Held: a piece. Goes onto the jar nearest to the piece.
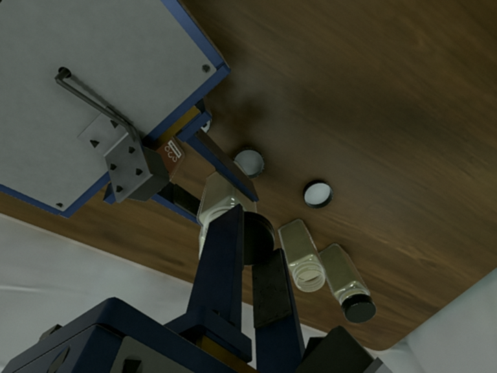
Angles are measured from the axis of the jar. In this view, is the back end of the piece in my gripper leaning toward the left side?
Yes
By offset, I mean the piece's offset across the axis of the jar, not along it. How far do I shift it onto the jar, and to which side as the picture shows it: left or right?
14.3 mm to the left
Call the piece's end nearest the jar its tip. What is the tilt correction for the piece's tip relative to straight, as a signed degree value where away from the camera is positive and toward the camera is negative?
+5°
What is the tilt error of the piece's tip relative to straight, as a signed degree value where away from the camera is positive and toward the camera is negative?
-5°
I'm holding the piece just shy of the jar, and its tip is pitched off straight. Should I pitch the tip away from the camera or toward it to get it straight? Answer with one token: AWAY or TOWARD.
AWAY
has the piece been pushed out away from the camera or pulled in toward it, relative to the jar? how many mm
pulled in toward the camera, 6.7 mm
